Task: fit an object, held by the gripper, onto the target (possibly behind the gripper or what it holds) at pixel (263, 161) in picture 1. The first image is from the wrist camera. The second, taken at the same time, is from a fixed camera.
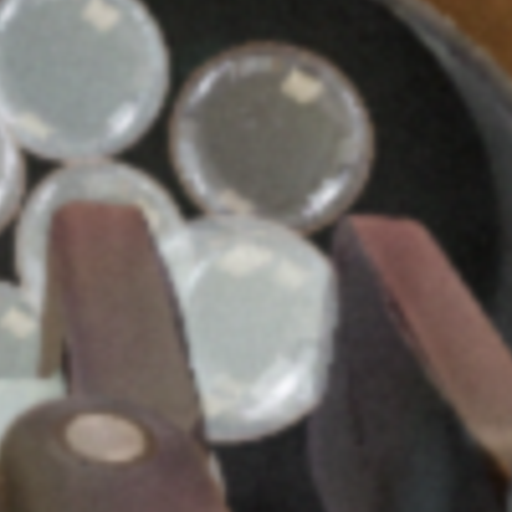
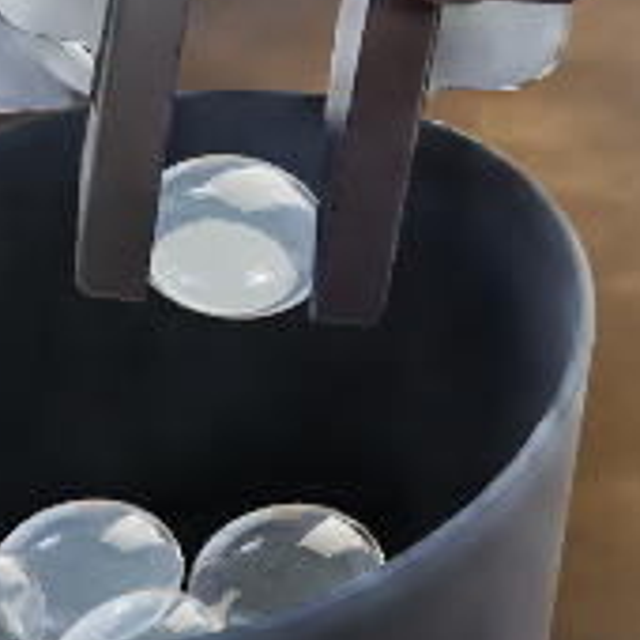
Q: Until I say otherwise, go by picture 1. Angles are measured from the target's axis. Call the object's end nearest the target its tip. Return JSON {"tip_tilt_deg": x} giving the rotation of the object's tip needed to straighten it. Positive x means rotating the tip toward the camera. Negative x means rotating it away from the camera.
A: {"tip_tilt_deg": -3}
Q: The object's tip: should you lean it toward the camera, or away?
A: away
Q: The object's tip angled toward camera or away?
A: toward
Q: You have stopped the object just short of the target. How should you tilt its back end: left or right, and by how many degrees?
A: Left, 17°
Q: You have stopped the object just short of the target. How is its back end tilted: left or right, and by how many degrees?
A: Right, 17°
